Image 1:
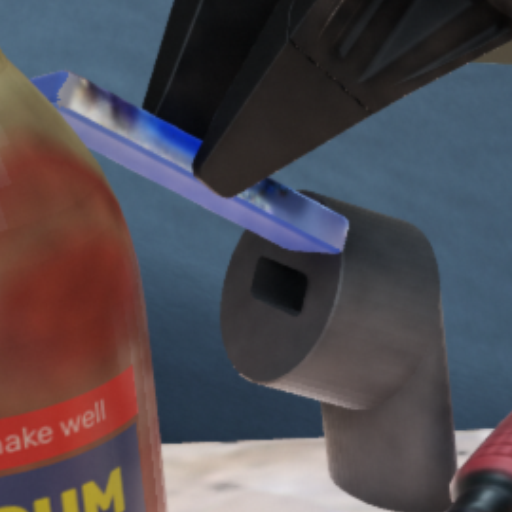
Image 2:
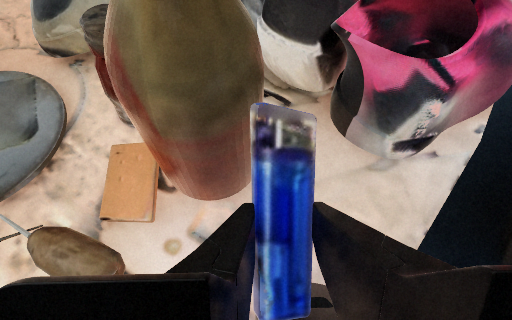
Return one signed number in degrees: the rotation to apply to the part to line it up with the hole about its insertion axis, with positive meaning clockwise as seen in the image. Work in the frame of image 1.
11

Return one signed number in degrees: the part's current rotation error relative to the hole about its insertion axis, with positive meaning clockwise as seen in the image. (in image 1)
-11

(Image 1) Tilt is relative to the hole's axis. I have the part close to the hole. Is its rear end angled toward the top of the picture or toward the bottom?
Top

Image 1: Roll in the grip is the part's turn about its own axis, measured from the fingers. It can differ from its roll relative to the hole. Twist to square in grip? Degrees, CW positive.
+11°

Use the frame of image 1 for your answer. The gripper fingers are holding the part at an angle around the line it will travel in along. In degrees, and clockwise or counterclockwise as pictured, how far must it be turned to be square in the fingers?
11 degrees, clockwise

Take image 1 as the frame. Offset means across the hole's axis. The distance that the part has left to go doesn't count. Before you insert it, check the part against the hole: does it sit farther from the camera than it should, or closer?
Closer

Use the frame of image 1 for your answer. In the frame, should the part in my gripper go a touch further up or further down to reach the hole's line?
down

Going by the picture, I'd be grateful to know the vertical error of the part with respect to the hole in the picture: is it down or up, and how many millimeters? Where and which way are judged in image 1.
Up, 13 mm

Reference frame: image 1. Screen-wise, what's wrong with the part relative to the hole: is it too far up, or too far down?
It's too far up on the screen.
